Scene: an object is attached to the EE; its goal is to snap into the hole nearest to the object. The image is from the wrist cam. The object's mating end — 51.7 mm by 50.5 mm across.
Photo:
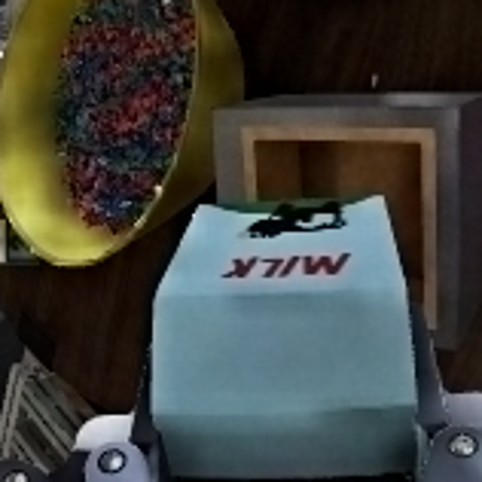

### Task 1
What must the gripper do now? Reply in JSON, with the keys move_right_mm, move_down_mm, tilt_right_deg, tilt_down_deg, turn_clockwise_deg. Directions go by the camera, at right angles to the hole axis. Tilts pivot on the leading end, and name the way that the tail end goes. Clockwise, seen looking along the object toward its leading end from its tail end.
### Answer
{"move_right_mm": 0.4, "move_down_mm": -8.5, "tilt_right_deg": -23, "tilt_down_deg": -7, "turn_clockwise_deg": -1}
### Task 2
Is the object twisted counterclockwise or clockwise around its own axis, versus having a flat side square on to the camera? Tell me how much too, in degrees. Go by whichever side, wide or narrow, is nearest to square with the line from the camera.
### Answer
counterclockwise, 7.4 degrees
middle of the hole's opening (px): (336,227)
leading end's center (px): (297,281)
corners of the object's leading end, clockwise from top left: (198,204), (384,194), (388,349), (219,357)
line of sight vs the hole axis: 26.8 degrees
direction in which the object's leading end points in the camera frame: [-0.05, -0.28, 0.96]
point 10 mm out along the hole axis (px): (324,235)
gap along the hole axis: 29.8 mm
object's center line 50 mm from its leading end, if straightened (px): (202,352)
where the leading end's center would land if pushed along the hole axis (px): (336,252)
